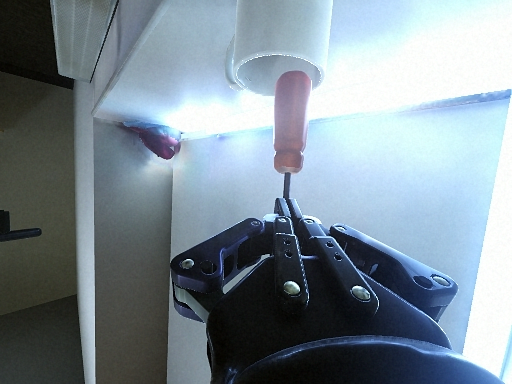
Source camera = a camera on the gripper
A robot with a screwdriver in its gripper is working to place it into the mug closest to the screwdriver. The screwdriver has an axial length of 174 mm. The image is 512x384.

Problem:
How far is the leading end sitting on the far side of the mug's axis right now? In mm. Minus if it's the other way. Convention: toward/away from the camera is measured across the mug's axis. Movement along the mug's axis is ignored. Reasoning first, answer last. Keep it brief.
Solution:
Leading end at (293, 80), mug at (277, 80)
Gap along the axis ≈ 7.8 mm
Pushed straight in, it lands at (294, 72)
Its miss has a component of 8.7 px towards the camera
Scale that way ≈ 0.52 px/mm
Offset = 8.7 / 0.52 = 16.7 mm
So: -16.7

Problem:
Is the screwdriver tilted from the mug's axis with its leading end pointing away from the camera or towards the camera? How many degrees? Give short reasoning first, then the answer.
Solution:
If it were straight, the screwdriver would be seen about 66° from end-on
It's seen about 55° from end-on
Its back end leans 66 - 55 = 11° towards the camera, so its leading end points away from the camera
So: 11° away

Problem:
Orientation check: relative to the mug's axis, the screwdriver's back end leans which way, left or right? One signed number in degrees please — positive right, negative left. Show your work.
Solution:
Leading end at (293, 80)
50 mm back along its center line: (290, 133)
If it were straight, that would be at (288, 136)
The difference has a component of 0.9 px right
At about 1.09 px/mm, that's 0.9 / 1.09 = 0.8 mm
Its back end leans asin(0.8 / 50) = 1° that way, so its leading end points left
So: 1

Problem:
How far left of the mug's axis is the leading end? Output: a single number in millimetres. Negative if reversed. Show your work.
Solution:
Leading end at (293, 80), mug at (277, 80)
Gap along the axis ≈ 7.8 mm
Pushed straight in, it lands at (294, 72)
Its miss has a component of 15.8 px right
Scale that way ≈ 1.04 px/mm
Offset = 15.8 / 1.04 = 15.2 mm
So: -15.2
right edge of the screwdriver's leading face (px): (310, 81)
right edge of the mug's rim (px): (320, 81)
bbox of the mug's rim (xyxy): [236, 55, 320, 96]
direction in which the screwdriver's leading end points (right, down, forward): [0.07, -0.99, 0.09]
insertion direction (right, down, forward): [0.07, -0.99, -0.10]
